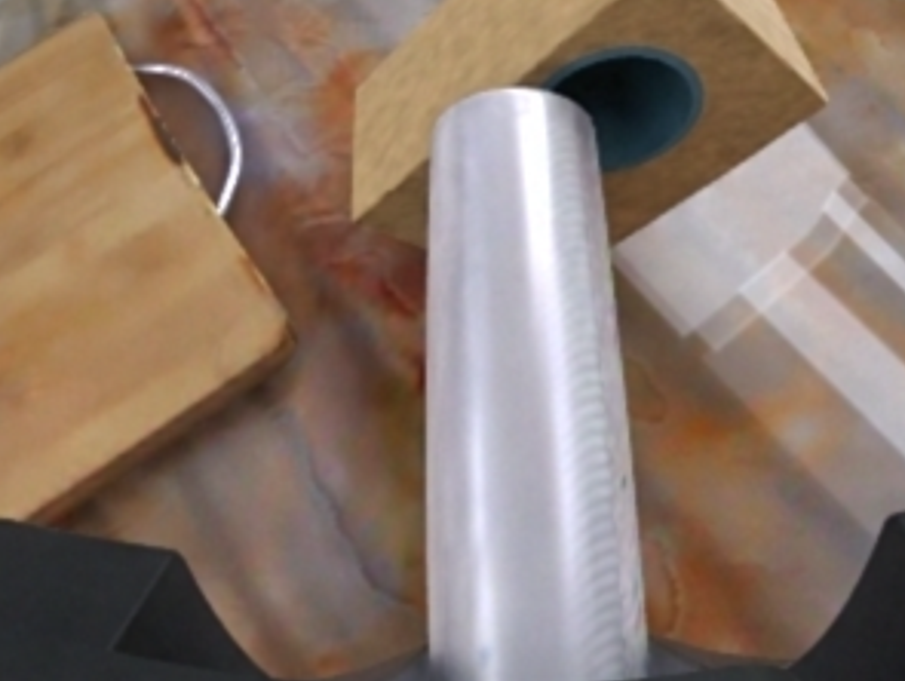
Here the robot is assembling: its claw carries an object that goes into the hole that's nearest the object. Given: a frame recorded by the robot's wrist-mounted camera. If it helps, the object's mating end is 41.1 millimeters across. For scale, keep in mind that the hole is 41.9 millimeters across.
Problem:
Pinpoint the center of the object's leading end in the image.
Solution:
(513,136)
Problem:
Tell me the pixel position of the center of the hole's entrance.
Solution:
(615,115)
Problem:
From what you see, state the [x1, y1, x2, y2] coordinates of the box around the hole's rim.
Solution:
[535, 56, 692, 166]
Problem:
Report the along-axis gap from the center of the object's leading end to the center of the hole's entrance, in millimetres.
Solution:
3.9 mm
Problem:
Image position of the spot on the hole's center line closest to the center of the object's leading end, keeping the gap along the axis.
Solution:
(618,126)
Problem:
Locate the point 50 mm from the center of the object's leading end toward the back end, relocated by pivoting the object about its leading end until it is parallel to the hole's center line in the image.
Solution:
(541,313)
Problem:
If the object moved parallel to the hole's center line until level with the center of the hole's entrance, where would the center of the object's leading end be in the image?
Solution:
(511,125)
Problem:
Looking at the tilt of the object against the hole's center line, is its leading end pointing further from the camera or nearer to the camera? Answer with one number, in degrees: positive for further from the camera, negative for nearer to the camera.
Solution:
-5
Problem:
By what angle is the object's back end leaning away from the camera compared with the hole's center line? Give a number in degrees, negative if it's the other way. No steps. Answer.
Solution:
5
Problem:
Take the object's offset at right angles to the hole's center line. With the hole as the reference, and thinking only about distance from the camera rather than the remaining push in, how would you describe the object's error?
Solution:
Closer to the camera than the target
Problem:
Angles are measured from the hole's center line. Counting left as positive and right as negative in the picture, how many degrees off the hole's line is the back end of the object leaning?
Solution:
6°
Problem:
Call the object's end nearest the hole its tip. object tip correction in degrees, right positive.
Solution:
-6
